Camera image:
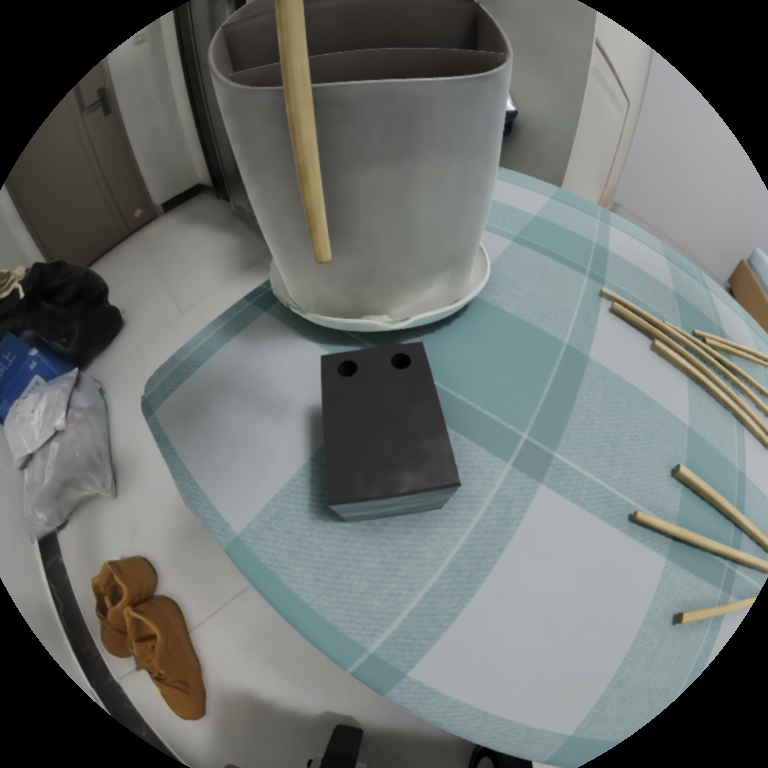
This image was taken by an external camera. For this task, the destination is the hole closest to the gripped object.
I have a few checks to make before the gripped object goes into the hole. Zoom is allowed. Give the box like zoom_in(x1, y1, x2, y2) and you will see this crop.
zoom_in(180, 130, 480, 430)
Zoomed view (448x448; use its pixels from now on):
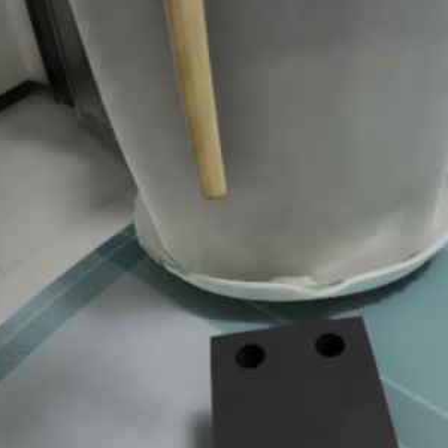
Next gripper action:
Swing the gripped object's top 12° toward the camera, pivoting on its bottom. Move the gripped object 2 mm toward the camera. Then slide it straight in.
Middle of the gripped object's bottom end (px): (214, 198)
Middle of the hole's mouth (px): (250, 356)
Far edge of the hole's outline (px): (247, 344)
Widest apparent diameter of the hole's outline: 31 px
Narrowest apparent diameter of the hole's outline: 24 px
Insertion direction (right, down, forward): [0.04, 0.55, 0.83]
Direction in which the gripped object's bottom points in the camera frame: [0.07, 0.72, 0.70]
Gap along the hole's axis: 34 mm
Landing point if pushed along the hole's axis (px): (248, 349)
